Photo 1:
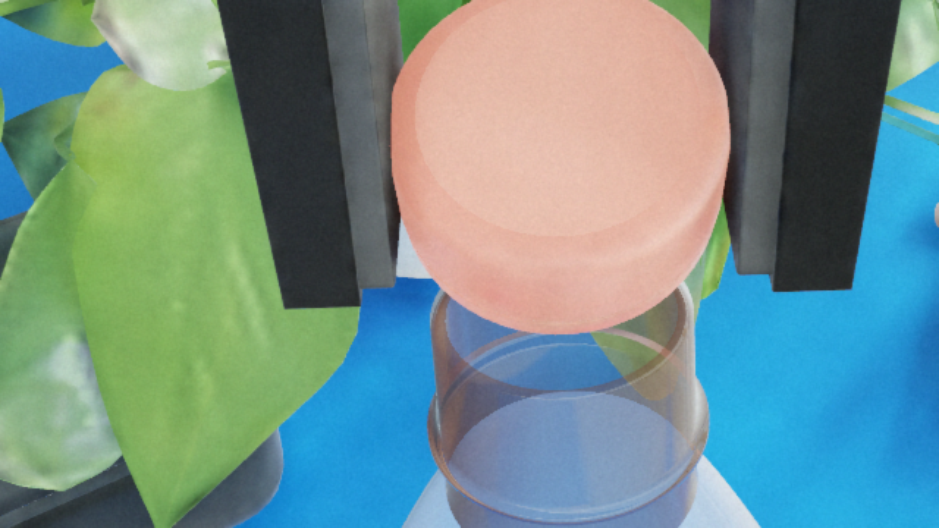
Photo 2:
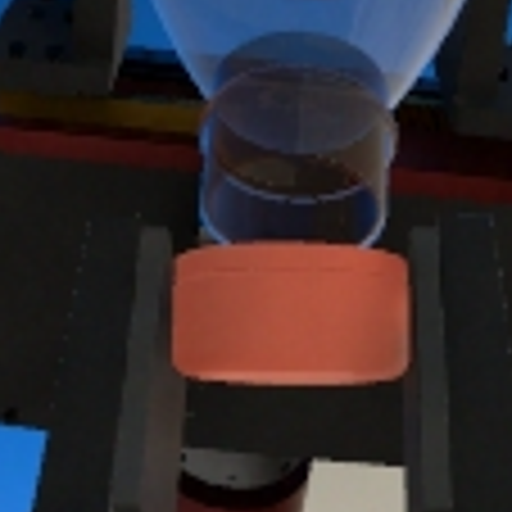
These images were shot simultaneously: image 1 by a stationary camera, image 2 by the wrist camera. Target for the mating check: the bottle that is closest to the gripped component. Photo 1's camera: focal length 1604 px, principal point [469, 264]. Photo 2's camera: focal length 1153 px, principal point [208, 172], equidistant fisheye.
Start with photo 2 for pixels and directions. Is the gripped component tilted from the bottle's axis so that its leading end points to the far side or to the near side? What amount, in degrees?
26 degrees to the near side
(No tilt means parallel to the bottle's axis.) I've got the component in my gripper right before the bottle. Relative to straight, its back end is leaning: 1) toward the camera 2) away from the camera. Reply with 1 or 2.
2
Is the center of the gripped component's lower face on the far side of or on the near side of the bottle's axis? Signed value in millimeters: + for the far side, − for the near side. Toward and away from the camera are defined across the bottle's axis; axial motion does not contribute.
-4
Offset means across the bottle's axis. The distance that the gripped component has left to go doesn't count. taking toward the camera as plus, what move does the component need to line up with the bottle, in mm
-4 mm
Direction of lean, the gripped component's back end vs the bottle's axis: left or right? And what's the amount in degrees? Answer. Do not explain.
2 degrees right
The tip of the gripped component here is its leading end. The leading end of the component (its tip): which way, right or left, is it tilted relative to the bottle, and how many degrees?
Left, 2°
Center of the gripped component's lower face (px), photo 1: [559, 193]
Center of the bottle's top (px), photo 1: [561, 311]
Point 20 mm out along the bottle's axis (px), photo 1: [551, 137]
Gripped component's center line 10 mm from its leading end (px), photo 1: [557, 139]
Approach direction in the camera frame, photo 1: [0.08, 0.79, 0.61]
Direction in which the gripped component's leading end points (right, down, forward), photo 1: [0.06, 0.44, 0.90]
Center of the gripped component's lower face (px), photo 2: [291, 260]
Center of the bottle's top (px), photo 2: [293, 213]
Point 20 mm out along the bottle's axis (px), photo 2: [286, 339]
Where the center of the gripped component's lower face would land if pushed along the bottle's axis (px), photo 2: [295, 194]
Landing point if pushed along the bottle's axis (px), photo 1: [563, 283]
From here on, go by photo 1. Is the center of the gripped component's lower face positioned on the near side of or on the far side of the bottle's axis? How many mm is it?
4 mm to the far side
